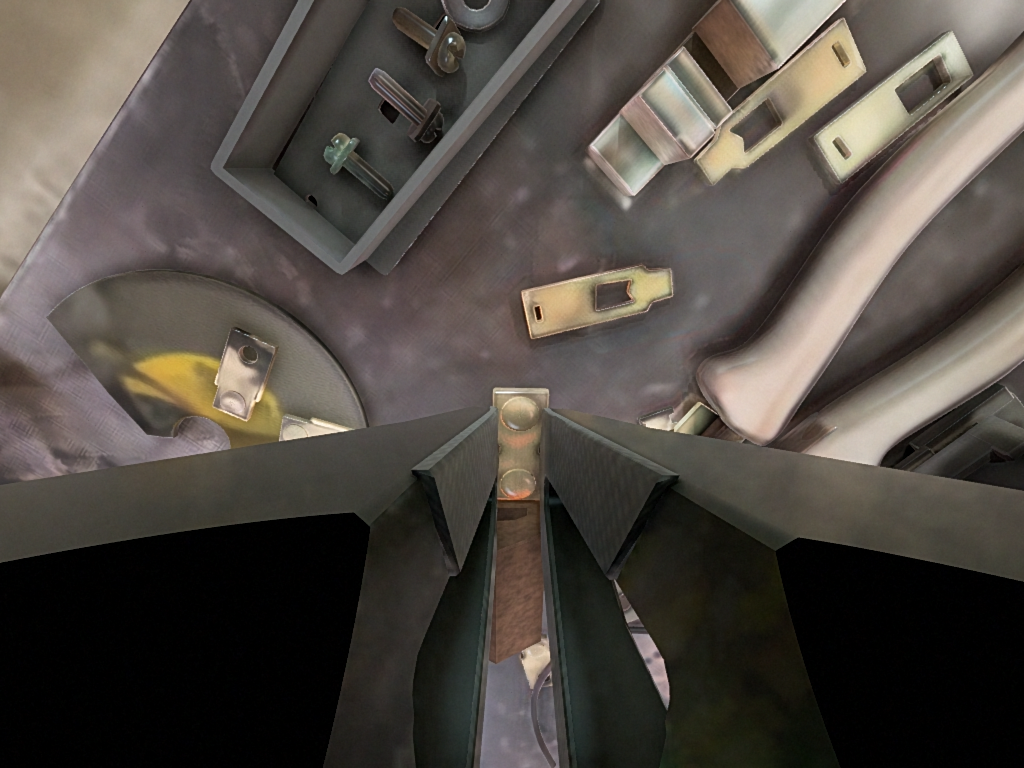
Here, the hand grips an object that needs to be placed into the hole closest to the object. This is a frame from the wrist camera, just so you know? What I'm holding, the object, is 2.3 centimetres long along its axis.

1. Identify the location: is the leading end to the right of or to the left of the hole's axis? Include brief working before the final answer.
Leading end at (517, 499), hole at (497, 513)
Gap along the axis ≈ 0.9 mm
Pushed straight in, it lands at (517, 503)
Its miss has a component of 19.7 px right
Scale that way ≈ 5.25 px/mm
Offset = 19.7 / 5.25 = 3.8 mm
=> right
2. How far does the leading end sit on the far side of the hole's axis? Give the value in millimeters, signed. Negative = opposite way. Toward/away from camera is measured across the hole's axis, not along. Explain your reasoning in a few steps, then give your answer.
Leading end at (517, 499), hole at (497, 513)
Gap along the axis ≈ 0.9 mm
Pushed straight in, it lands at (517, 503)
Its miss has a component of 10.9 px to the far side
Scale that way ≈ 3.21 px/mm
Offset = 10.9 / 3.21 = 3.4 mm
=> 3.4
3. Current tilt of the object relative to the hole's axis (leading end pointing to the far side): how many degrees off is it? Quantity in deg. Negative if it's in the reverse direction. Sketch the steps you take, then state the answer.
Leading end at (517, 499)
20 mm back along its center line: (520, 408)
If it were straight, that would be at (519, 404)
The difference has a component of 3.6 px to the near side
At about 2.31 px/mm, that's 3.6 / 2.31 = 1.6 mm
Its back end leans asin(1.6 / 20) = 5° that way, so its leading end points to the far side
=> 5
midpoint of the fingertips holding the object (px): (518, 442)
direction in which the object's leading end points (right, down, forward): [-0.02, 0.90, 0.43]
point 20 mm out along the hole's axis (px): (497, 417)
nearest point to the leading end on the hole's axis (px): (497, 510)
